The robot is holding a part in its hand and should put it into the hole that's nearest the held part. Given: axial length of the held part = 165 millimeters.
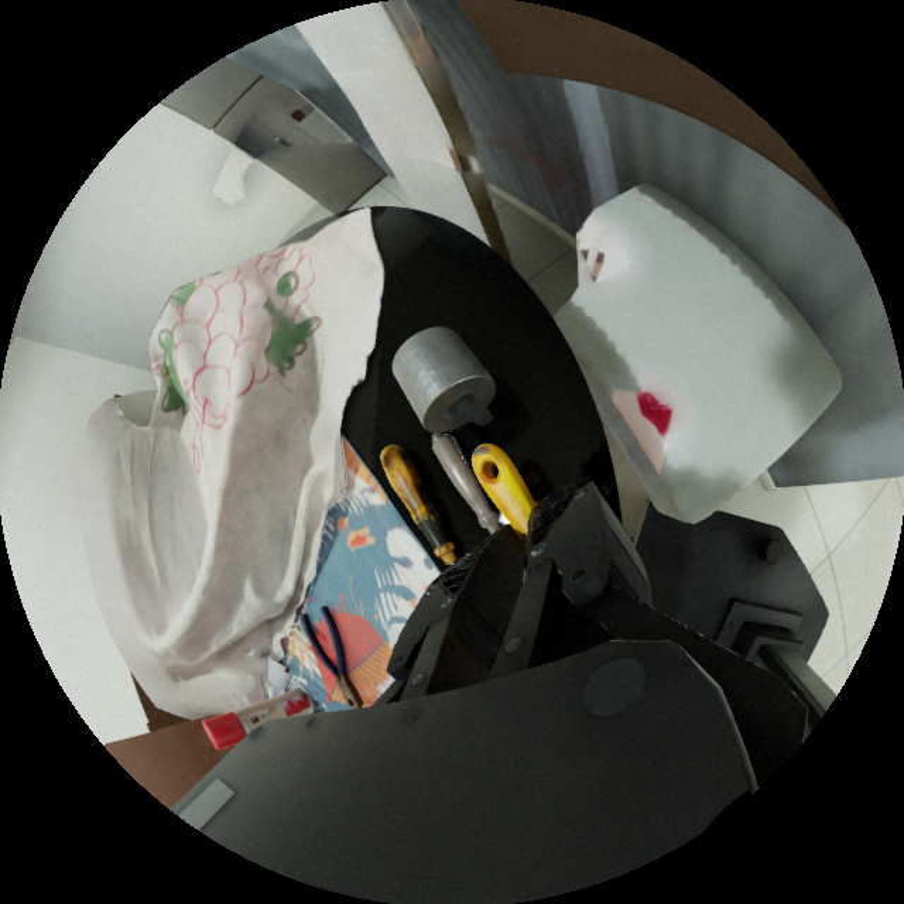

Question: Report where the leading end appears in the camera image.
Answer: (479, 446)
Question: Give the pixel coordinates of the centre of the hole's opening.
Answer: (460, 406)
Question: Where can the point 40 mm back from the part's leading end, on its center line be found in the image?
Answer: (520, 510)
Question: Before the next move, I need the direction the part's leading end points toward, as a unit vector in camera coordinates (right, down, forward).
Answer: [-0.47, -0.78, 0.41]
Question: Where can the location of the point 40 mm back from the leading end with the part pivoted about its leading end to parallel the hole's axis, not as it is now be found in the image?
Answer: (519, 510)
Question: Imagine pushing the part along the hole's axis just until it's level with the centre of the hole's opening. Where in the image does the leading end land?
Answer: (456, 410)
